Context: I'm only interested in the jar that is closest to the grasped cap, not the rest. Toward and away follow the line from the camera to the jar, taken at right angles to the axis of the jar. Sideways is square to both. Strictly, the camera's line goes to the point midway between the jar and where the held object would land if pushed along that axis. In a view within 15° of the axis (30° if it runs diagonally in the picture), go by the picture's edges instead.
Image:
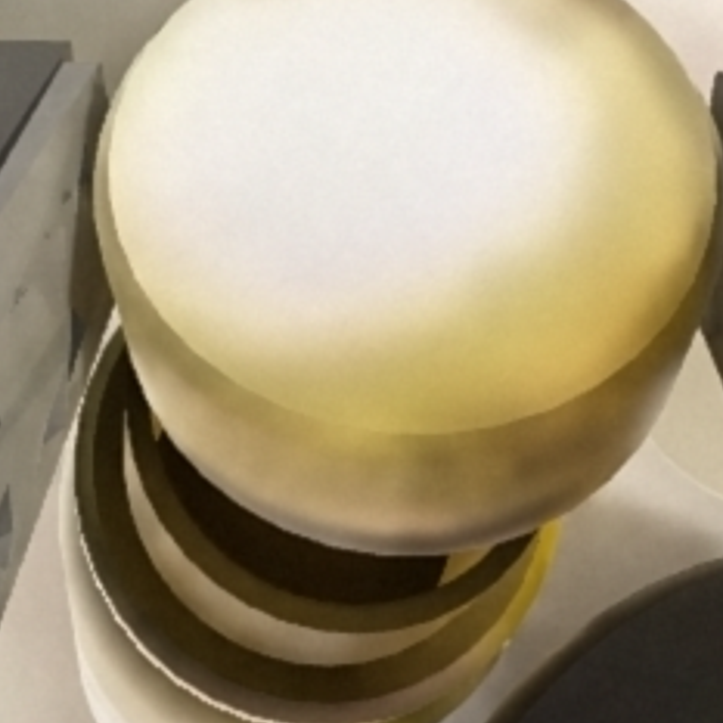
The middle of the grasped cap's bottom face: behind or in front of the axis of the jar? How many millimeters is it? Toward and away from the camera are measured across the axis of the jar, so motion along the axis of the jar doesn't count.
behind, 5.4 mm
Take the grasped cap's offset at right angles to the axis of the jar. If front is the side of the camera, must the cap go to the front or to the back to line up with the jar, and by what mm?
To the front, 5.4 mm.
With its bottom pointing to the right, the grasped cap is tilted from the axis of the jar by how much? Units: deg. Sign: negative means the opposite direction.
10
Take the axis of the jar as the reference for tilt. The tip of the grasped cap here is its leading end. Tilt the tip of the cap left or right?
Left
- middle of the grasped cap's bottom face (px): (403,276)
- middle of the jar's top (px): (351,390)
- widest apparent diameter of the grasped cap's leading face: 554 px
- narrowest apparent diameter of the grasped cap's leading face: 502 px
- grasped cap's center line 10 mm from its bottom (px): (408,185)
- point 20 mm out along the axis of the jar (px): (419,243)
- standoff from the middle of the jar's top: 5.6 mm
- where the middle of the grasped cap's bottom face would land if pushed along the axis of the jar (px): (386,313)
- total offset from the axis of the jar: 5.4 mm
